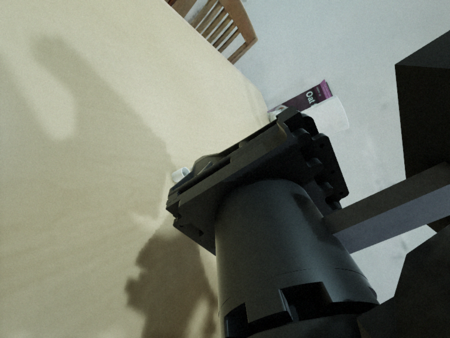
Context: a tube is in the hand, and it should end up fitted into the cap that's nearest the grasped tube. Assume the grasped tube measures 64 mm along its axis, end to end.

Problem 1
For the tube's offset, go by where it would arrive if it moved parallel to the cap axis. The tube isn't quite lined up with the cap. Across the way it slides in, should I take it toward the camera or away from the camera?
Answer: away

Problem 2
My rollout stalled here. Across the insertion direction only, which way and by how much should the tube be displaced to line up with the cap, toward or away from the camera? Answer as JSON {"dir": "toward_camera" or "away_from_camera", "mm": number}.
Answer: {"dir": "away_from_camera", "mm": 6.9}

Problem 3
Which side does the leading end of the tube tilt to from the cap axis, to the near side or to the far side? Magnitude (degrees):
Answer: Can't tell exactly from this view: probably between 16° to the near side and 25° to the far side. A closer look or another angle would help.

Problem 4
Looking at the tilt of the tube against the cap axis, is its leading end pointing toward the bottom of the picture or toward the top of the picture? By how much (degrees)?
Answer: Can't tell exactly from this view: probably between 21° up and 20° down. A closer look or another angle would help.

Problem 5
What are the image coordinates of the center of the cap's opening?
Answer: [185, 172]

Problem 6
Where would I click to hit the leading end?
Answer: [191, 169]

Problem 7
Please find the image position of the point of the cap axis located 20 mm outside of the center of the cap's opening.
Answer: [197, 167]

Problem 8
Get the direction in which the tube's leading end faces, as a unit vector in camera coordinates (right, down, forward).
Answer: [-0.82, 0.20, 0.54]

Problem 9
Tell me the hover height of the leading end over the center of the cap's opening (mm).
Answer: 15.5 mm

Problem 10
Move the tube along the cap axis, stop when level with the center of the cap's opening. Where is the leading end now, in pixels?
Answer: [182, 174]
